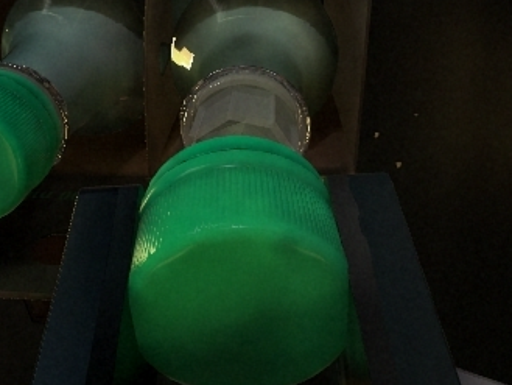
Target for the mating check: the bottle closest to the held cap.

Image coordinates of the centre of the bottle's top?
(239, 167)
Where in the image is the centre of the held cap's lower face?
(236, 217)
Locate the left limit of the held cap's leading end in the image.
(142, 211)
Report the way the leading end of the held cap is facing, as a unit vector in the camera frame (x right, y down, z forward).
[-0.01, -0.49, 0.87]
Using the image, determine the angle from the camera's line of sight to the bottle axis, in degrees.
27°
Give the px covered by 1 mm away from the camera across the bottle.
5.1
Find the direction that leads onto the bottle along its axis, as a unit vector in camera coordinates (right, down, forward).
[0.09, -0.41, 0.91]
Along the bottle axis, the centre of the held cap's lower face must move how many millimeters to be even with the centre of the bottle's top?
22.9 mm
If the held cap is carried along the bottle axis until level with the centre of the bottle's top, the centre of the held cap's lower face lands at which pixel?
(244, 145)
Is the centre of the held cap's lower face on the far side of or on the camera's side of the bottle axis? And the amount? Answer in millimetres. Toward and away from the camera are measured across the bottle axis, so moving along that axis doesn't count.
Camera's side, 4.3 mm
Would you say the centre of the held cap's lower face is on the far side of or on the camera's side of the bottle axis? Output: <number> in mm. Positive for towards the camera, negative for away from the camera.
4.3
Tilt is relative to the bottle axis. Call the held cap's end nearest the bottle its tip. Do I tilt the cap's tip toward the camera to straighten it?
No.
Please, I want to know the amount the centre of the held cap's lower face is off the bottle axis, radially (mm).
4.3 mm
